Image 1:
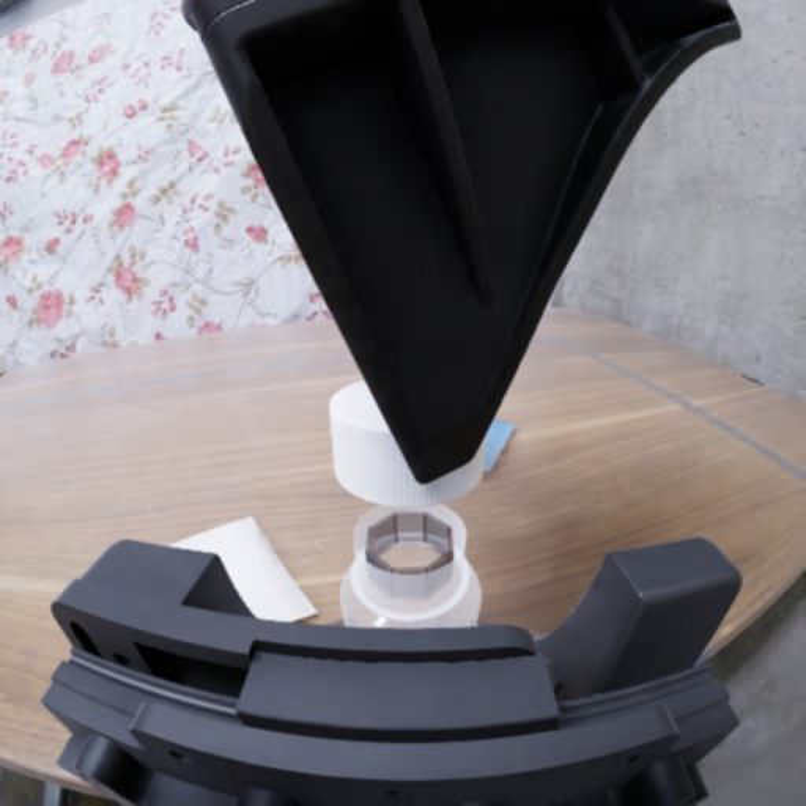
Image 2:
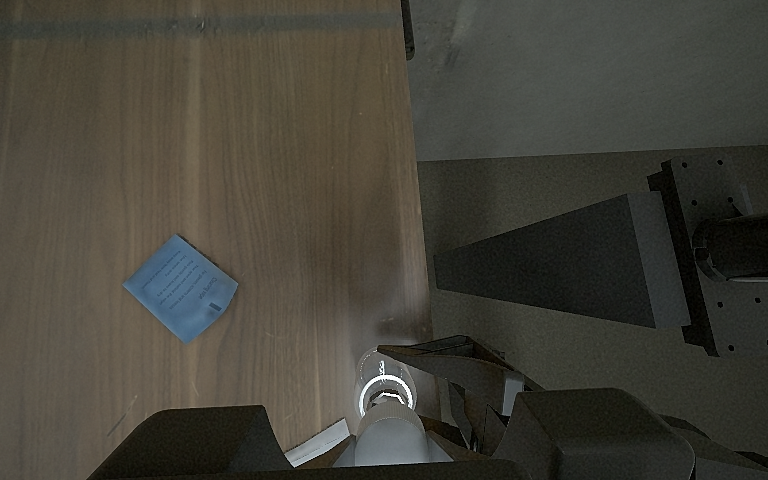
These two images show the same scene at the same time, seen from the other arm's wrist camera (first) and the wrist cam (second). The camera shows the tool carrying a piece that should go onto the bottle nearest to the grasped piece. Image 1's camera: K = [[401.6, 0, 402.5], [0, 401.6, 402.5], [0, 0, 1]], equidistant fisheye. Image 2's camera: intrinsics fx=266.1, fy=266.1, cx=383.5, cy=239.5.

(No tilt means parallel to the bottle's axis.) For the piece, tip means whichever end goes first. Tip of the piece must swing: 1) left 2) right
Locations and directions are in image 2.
1

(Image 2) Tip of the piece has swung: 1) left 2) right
2

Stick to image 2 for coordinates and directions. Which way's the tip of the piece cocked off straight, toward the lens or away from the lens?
Away

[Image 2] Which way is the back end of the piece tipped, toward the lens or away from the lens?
Toward the lens
